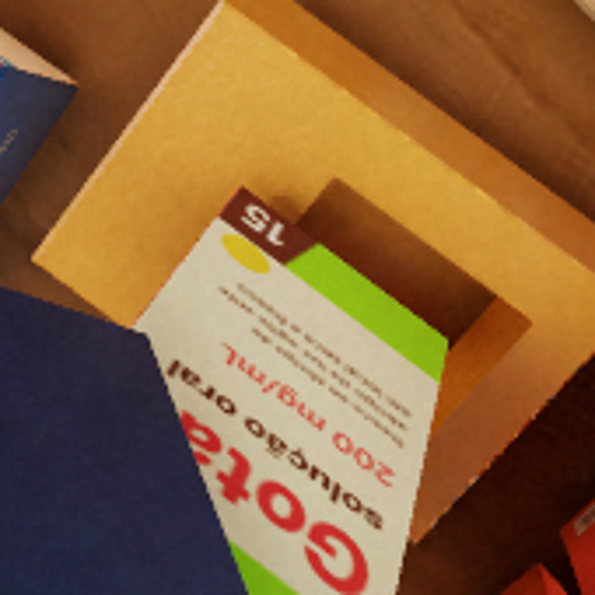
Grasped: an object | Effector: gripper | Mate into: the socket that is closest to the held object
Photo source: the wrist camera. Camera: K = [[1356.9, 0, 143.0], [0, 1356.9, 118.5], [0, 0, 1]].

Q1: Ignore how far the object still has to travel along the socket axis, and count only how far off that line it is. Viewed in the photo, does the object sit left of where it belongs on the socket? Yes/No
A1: Yes
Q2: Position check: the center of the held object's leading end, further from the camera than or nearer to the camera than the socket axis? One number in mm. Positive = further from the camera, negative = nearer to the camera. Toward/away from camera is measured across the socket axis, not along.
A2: -2
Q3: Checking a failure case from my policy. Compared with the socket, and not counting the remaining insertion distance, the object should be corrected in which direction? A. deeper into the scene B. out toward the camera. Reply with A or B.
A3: A
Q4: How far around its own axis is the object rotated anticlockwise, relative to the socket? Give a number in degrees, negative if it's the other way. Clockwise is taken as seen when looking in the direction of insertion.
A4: +1
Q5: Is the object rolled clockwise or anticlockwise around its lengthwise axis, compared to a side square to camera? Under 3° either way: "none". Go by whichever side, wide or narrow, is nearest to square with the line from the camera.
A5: clockwise
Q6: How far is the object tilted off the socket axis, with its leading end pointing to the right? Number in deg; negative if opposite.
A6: +6
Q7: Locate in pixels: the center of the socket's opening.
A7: (369, 324)
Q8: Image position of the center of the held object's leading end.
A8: (283, 337)
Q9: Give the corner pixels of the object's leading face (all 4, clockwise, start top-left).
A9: (241, 183), (450, 339), (323, 484), (128, 334)
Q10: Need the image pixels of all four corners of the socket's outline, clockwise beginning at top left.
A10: (334, 175), (534, 322), (403, 466), (212, 326)
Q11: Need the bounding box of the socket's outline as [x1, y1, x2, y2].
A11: [212, 175, 534, 466]
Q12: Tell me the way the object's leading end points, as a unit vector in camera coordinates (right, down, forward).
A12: [0.29, -0.25, 0.92]
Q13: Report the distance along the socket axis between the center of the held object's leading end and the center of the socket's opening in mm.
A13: 16 mm
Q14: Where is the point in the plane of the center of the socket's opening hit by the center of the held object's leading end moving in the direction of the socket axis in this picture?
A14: (291, 299)
